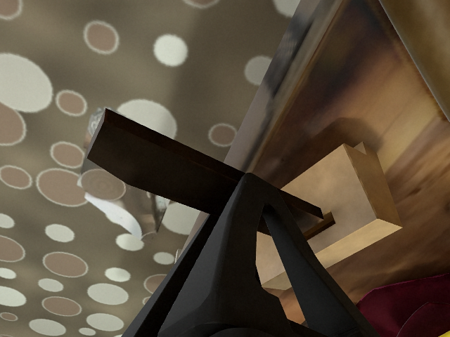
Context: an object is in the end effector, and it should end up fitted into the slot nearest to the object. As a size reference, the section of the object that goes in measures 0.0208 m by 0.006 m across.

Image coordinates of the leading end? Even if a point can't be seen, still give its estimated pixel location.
[304, 225]
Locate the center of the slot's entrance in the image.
[313, 228]
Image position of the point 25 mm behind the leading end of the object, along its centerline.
[262, 208]
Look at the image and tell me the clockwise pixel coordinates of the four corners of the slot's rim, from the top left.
[292, 232], [330, 208], [335, 223], [297, 246]
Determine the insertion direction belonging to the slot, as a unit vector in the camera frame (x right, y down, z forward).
[0.75, 0.26, 0.61]
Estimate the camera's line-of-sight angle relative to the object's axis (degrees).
45.8
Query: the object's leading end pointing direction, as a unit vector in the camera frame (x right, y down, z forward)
[0.78, 0.35, 0.52]
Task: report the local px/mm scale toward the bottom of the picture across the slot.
2.3
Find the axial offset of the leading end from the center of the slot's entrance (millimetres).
3
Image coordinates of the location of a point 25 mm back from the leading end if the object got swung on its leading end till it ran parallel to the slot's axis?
[265, 214]
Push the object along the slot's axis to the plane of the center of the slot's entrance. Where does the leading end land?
[309, 227]
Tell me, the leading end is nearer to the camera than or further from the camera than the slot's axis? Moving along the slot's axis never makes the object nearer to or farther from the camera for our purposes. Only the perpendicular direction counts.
further
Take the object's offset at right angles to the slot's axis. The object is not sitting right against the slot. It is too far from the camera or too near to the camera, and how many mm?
Too far from the camera, by 2 mm.
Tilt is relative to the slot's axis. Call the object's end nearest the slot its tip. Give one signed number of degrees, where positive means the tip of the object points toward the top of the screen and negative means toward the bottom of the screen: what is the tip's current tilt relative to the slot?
-4.9
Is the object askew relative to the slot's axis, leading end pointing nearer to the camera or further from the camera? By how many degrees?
5.8° nearer
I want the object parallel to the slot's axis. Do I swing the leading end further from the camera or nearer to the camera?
further
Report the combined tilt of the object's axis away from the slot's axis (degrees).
7.6
